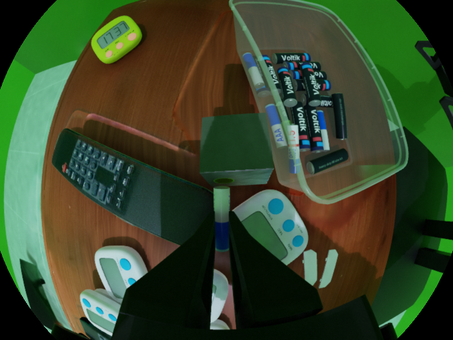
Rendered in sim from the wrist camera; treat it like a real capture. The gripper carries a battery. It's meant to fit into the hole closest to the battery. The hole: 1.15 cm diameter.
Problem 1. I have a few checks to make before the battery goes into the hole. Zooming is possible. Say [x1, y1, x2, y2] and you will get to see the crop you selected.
[180, 160, 280, 260]
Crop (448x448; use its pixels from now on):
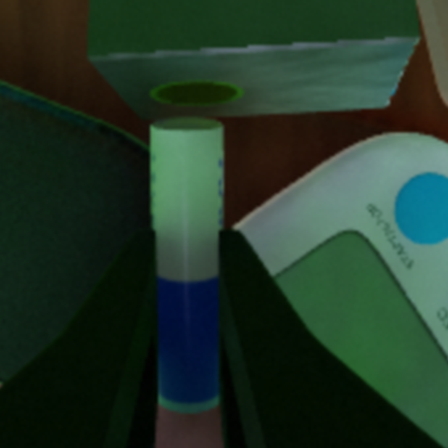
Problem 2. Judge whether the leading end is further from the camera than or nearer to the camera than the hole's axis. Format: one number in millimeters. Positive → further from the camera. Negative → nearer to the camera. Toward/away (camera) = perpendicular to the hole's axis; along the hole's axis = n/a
2
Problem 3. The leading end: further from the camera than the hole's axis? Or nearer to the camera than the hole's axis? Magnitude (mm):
Further, 2 mm
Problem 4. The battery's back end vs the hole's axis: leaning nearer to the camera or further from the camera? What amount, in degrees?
Further, 21°
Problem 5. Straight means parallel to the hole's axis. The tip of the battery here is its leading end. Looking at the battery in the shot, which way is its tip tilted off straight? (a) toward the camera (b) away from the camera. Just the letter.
a
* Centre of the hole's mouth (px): (196, 93)
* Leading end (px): (186, 121)
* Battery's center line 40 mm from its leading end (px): (189, 375)
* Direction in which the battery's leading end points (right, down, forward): [0.00, -1.00, -0.04]
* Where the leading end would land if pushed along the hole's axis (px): (186, 97)
